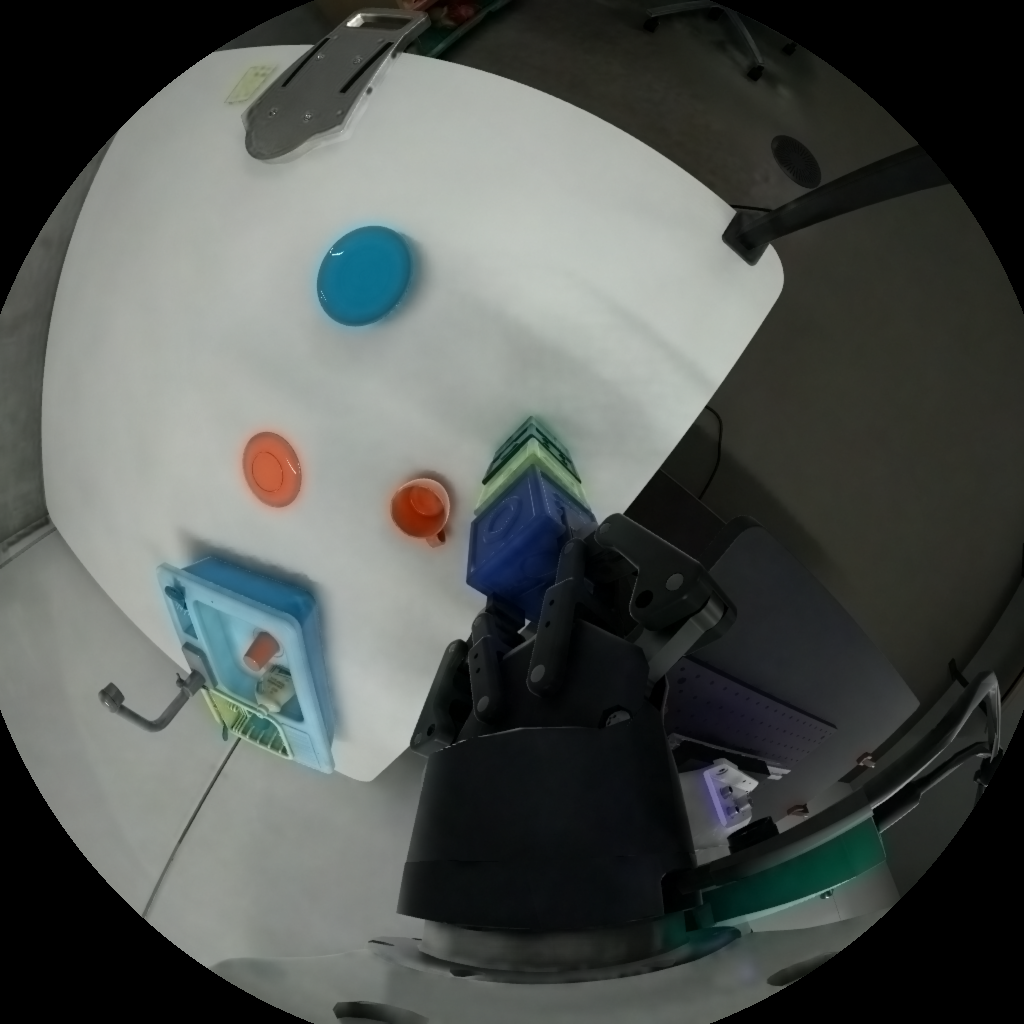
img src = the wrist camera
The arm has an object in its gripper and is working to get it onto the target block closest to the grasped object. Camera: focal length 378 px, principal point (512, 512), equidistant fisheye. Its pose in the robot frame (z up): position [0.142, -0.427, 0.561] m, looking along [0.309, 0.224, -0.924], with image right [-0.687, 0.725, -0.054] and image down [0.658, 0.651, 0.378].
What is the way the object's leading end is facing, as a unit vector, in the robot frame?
[-0.06, -0.19, -0.98]
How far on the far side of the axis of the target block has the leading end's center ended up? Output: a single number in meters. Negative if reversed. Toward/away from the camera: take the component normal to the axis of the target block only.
-0.0003
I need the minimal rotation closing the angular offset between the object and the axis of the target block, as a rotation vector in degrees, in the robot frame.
[11, -3, 0]
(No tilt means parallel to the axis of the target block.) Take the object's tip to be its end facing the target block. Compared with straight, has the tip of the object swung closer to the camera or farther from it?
closer
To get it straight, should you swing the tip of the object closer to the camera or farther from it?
farther
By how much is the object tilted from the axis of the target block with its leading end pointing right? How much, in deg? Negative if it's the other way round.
-5
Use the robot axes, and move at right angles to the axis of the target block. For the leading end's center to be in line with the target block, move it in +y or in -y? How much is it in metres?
0.0001 m +y
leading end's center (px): (533, 518)
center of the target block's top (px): (532, 513)
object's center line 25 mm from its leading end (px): (537, 543)
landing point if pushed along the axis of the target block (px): (533, 512)
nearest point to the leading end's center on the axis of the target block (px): (532, 519)
